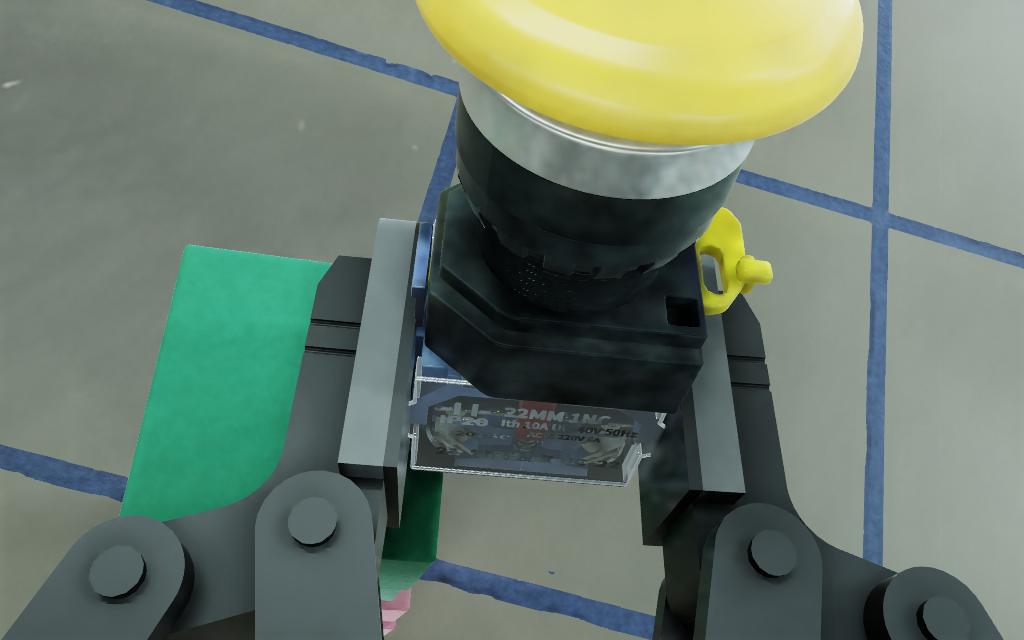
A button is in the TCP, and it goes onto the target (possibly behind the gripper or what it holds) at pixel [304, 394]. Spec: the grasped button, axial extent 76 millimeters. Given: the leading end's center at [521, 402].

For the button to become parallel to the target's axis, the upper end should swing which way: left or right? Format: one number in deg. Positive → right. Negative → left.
6

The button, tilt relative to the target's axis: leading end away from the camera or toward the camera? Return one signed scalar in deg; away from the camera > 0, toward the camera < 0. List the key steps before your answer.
Leading end at [521, 402]
50 mm back along its center line: [583, 162]
If it were straight, that would be at [622, 254]
The difference has a component of 86.2 px away from the camera
At about 8.21 px/mm, that's 86.2 / 8.21 = 10.5 mm
Its upper end leans asin(10.5 / 50) = 12° that way, so its leading end points toward the camera
Answer: -12

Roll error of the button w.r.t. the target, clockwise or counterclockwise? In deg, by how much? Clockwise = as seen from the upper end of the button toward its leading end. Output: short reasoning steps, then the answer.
Across its leading end, its midline runs from [408, 392] to [631, 412]
Matched to the target, that would run from [408, 393] to [631, 410]
So it's rolled about 1° clockwise
Answer: clockwise, 1°

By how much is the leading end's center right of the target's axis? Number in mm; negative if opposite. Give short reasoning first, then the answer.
Leading end at [521, 402], target at [304, 394]
Gap along the axis ≈ 10.7 mm
Pushed straight on, it lands at [508, 421]
Its miss has a component of 204.2 px right
Scale that way ≈ 6.12 px/mm
Offset = 204.2 / 6.12 = 33.4 mm
Answer: 33.4

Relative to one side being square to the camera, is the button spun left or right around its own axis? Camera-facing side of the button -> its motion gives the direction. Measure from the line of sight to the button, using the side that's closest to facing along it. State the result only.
right
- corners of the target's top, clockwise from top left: [183, 240], [461, 277], [437, 563], [110, 539]
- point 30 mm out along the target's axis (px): [294, 323]
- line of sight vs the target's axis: 18°
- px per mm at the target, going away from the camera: 6.0
